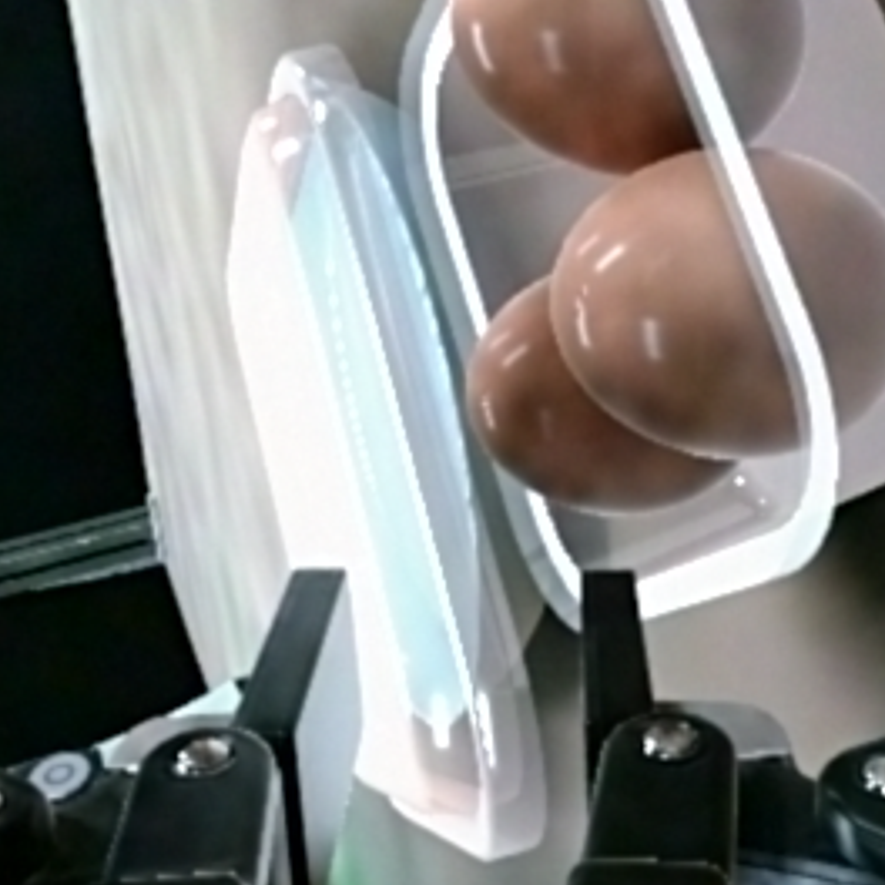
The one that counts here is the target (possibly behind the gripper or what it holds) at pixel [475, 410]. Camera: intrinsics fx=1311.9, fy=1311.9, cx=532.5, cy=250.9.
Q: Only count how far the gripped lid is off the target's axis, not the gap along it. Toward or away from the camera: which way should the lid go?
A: Toward the camera
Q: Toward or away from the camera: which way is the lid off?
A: Away from the camera
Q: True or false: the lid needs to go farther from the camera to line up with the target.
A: False
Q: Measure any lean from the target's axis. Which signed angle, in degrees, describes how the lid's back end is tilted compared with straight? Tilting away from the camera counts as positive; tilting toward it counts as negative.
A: +4°
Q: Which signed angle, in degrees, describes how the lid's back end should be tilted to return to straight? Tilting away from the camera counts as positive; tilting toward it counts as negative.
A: -4°
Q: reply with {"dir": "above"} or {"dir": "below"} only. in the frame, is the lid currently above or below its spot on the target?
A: {"dir": "below"}
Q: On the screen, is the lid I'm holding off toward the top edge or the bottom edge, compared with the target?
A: bottom
